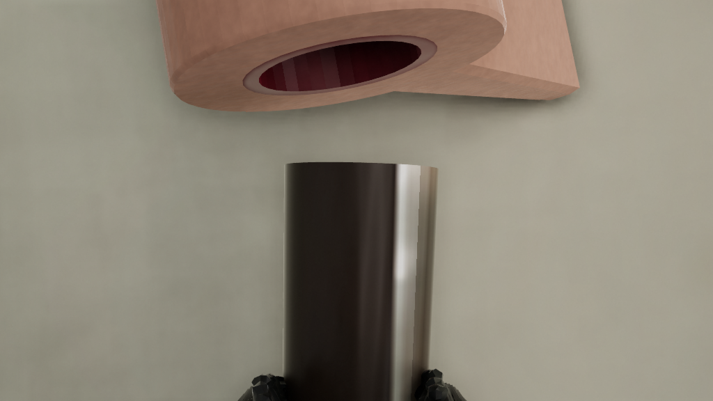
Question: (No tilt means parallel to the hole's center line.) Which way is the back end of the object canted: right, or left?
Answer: It's canted left.
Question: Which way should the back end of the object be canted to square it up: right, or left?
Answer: It should be canted right.
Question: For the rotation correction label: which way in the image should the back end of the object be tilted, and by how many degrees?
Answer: Right, 12°
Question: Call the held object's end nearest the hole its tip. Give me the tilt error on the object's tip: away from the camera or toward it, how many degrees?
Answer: Toward the camera, 4°
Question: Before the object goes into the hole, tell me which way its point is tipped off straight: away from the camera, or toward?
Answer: Toward
